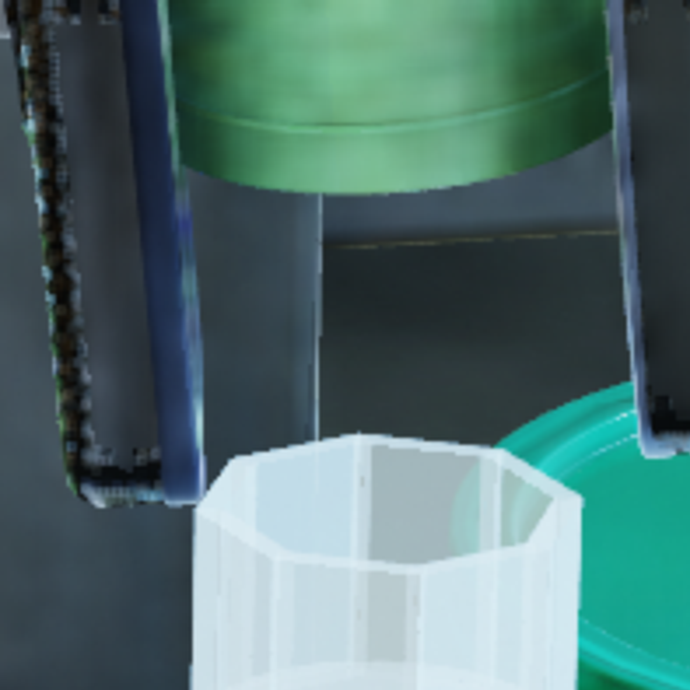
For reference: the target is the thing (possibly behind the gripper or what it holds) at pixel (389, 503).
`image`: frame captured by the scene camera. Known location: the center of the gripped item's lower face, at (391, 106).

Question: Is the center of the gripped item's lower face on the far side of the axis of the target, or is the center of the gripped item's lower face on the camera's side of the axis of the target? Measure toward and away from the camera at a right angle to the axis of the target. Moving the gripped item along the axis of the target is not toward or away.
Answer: Camera's side
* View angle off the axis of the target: 69 degrees
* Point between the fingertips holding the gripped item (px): (415, 404)
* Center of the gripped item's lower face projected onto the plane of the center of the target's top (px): (380, 530)
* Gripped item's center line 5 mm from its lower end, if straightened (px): (394, 15)
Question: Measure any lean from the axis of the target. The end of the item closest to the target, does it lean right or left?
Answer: It leans right.
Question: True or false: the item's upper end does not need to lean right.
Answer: false
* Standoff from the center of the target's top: 23.8 mm
